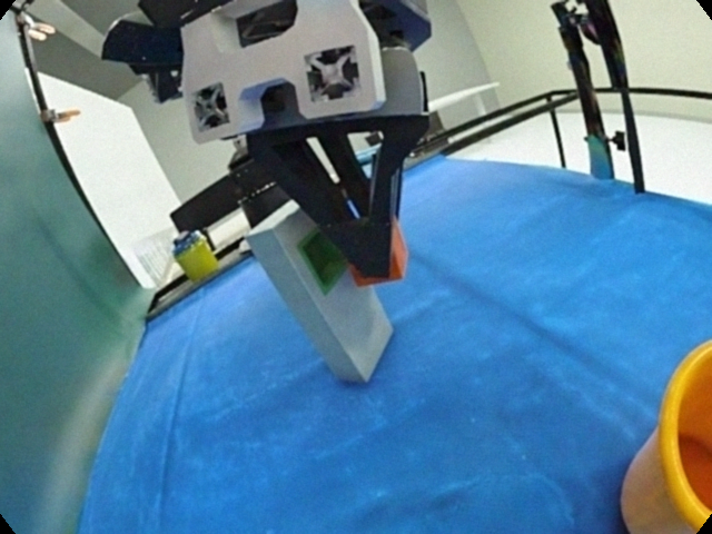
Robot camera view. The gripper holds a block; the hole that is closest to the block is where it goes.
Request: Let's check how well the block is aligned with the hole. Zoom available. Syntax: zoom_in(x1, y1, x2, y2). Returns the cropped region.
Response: zoom_in(240, 170, 410, 340)
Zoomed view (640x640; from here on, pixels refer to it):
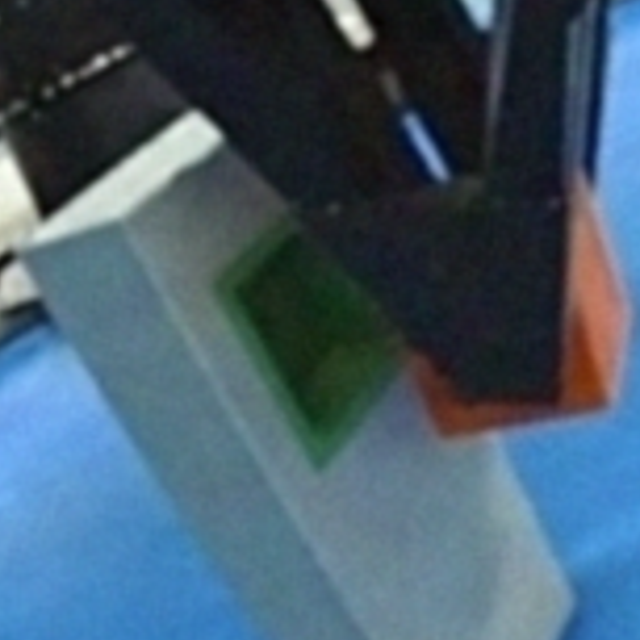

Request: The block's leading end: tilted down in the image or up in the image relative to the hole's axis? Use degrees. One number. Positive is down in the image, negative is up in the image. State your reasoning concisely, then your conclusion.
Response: Leading end at [429, 318]
20 mm back along its center line: [565, 290]
If it were straight, that would be at [554, 300]
The difference has a component of 8.0 px up in the image
At about 7.57 px/mm, that's 8.0 / 7.57 = 1.1 mm
Its rear end leans asin(1.1 / 20) = 3° that way, so its leading end points down in the image
Final answer: 3

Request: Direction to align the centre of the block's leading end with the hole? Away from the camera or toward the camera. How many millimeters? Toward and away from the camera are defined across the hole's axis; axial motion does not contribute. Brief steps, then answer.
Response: Leading end at [429, 318], hole at [325, 318]
Gap along the axis ≈ 13.5 mm
Pushed straight in, it lands at [355, 330]
Its miss has a component of 28.0 px away from the camera
Scale that way ≈ 4.39 px/mm
Offset = 28.0 / 4.39 = 6.4 mm
Final answer: 6.4 mm toward

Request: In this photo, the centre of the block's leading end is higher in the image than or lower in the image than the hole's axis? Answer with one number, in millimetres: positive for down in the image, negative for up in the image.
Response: 2.4

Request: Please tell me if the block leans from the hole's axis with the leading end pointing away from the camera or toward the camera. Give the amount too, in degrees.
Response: 13° toward

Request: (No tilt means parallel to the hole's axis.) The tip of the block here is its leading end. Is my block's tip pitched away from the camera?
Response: No.
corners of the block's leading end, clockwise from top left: [420, 202], [478, 346], [439, 443], [370, 285]
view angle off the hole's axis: 50°
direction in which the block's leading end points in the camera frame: [-0.91, 0.18, 0.38]
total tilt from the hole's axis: 13°
